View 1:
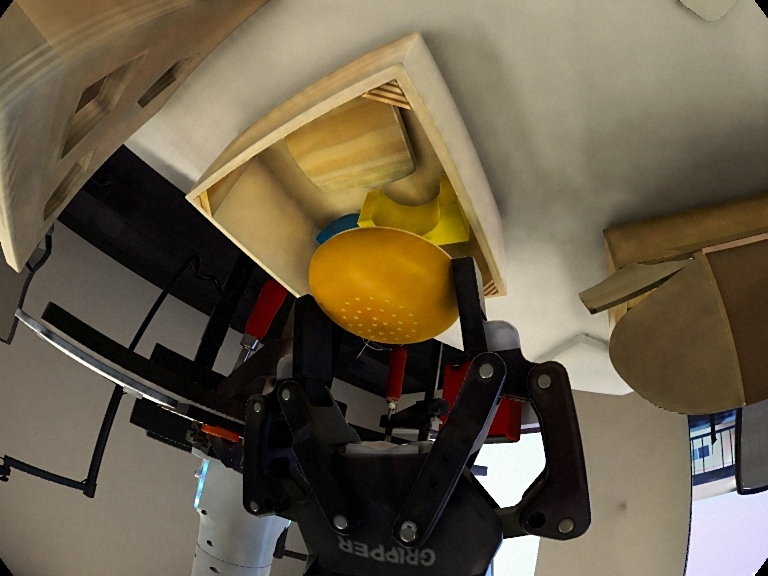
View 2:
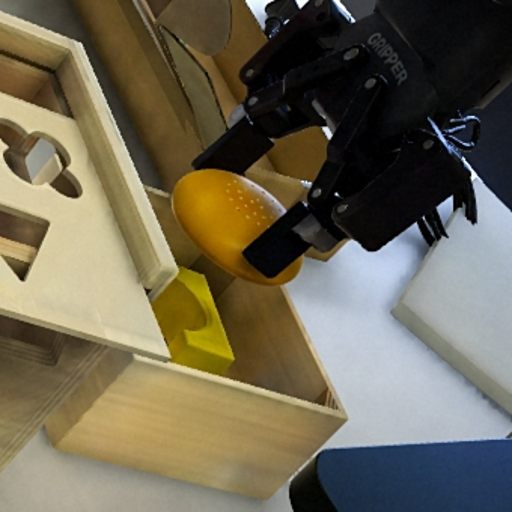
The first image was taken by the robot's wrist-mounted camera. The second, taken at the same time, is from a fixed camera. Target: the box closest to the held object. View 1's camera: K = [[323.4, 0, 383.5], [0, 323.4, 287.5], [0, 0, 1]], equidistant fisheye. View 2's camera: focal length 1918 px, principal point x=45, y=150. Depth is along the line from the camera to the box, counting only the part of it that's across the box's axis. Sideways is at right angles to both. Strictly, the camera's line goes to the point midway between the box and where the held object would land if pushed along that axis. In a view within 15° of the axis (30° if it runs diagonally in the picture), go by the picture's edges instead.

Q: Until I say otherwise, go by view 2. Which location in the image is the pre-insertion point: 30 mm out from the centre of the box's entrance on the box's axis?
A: x=239, y=241
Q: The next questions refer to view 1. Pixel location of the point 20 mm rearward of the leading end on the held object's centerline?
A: x=379, y=319
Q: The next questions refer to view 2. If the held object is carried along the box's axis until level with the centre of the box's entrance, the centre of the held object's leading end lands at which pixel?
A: x=208, y=261
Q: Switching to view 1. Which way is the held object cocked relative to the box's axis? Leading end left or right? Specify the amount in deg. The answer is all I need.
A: right, 2°
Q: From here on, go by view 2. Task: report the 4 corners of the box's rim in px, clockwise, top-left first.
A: x=63, y=161, x=251, y=226, x=340, y=410, x=139, y=354
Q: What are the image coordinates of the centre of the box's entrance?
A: x=200, y=284
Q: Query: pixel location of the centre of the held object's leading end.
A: x=231, y=235
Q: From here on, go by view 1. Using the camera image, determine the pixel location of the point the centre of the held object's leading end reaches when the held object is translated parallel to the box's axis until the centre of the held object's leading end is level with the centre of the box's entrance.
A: x=394, y=252
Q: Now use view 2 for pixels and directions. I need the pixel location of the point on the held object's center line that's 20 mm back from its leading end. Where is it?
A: x=255, y=205
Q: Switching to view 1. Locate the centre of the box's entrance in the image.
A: x=344, y=243
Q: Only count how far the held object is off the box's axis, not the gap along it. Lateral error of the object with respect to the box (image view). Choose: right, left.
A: Right
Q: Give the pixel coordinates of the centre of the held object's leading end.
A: x=387, y=283
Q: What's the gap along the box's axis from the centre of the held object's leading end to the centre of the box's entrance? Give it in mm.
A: 19 mm
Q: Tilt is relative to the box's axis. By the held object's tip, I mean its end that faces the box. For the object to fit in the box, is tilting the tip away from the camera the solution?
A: No
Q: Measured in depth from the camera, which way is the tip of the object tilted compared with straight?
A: Away from the camera
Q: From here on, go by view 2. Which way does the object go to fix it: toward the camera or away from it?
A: Toward the camera, 24 mm.
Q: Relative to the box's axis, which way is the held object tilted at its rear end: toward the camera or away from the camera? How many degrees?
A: toward, 2°
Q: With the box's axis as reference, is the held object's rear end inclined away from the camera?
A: no
